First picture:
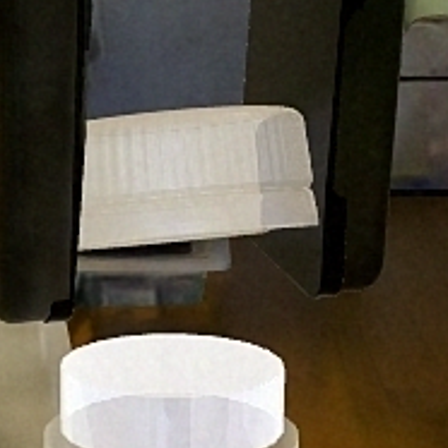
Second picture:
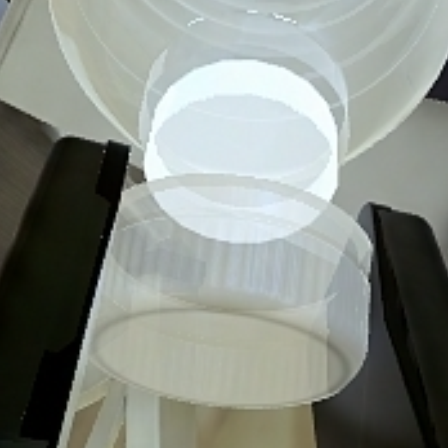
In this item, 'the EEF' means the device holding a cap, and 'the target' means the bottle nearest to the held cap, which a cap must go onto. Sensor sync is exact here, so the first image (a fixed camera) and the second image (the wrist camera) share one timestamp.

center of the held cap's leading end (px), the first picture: (175,239)
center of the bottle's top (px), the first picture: (172,363)
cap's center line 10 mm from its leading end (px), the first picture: (165,137)
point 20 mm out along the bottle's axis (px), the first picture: (173,162)
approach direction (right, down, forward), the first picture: [0.00, 0.98, 0.21]
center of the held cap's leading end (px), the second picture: (232,254)
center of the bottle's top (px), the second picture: (240,175)
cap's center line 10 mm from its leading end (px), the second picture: (221,349)
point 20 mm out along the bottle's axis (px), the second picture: (228,316)
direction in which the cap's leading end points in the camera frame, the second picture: [0.08, -0.83, 0.54]
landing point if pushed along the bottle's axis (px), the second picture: (240,173)
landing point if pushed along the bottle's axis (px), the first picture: (174,363)

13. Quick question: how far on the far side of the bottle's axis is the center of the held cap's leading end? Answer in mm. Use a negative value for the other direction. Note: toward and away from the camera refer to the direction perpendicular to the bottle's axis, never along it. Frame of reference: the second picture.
-0.3

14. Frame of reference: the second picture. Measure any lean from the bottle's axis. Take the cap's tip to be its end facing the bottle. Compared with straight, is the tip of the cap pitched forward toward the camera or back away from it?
The tip is pitched forward toward the camera.

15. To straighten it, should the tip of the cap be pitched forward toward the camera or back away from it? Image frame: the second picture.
The tip should be pitched back away from the camera.

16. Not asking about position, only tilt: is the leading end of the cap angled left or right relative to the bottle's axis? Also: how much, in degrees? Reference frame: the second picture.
right, 1°

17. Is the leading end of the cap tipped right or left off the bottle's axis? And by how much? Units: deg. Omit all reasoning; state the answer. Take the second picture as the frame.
right, 1°
